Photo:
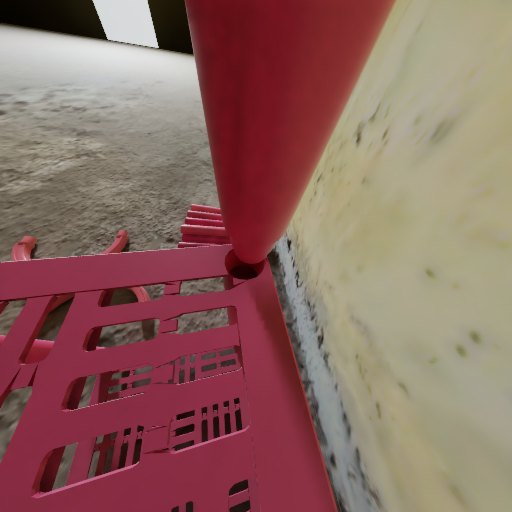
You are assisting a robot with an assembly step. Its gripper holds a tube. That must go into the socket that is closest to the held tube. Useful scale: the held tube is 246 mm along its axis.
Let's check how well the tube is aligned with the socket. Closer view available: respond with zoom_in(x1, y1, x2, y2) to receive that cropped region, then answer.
zoom_in(120, 80, 390, 350)
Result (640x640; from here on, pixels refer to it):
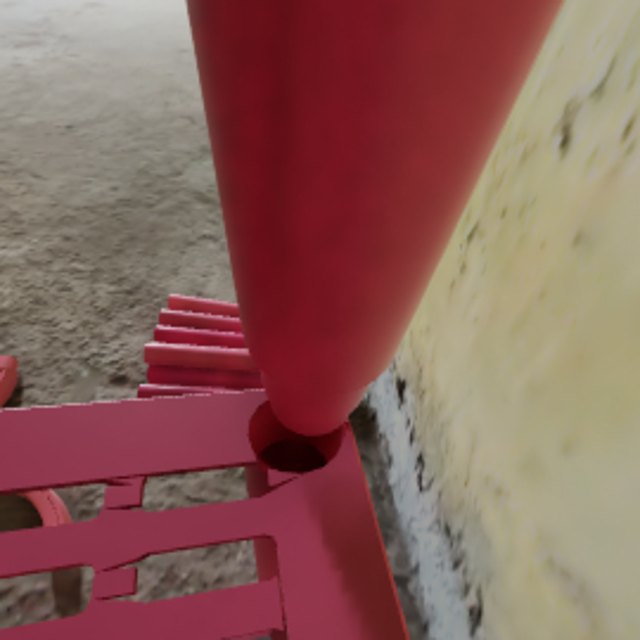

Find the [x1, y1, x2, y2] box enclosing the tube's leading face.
[270, 362, 352, 435]

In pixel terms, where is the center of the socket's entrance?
(296, 430)

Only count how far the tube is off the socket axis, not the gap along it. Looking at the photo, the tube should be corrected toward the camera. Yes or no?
Yes

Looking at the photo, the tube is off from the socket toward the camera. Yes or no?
No

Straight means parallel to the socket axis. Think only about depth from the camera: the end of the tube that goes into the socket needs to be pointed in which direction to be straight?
Toward the camera

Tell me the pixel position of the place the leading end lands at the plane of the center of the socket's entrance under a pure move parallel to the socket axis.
(308, 415)

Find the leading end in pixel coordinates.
(311, 397)

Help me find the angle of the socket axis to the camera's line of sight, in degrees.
32 deg

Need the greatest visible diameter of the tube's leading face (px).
83 px

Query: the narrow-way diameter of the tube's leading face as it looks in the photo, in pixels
73 px

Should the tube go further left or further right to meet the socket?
left

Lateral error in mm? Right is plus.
2.4 mm

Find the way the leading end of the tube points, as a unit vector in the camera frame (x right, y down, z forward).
[-0.09, 0.41, 0.91]
